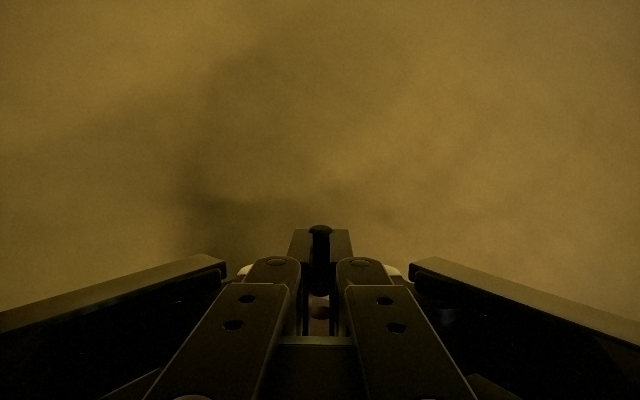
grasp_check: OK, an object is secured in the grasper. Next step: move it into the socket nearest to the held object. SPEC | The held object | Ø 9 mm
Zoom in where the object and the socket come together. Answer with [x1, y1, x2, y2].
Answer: [240, 220, 390, 370]
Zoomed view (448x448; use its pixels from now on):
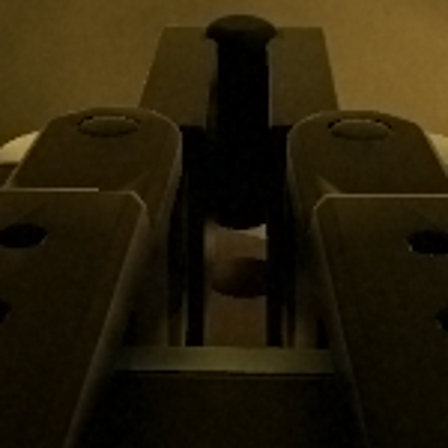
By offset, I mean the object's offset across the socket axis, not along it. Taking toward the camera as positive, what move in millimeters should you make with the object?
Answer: -3.4 mm
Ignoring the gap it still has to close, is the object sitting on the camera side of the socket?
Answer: Yes
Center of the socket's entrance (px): (244,277)
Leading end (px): (239,217)
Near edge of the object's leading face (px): (239,236)
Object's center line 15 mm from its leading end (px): (240,101)
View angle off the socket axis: 60°
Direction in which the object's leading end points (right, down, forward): [-0.01, 0.97, 0.25]
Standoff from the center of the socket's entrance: 9.8 mm
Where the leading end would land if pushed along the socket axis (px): (239,291)
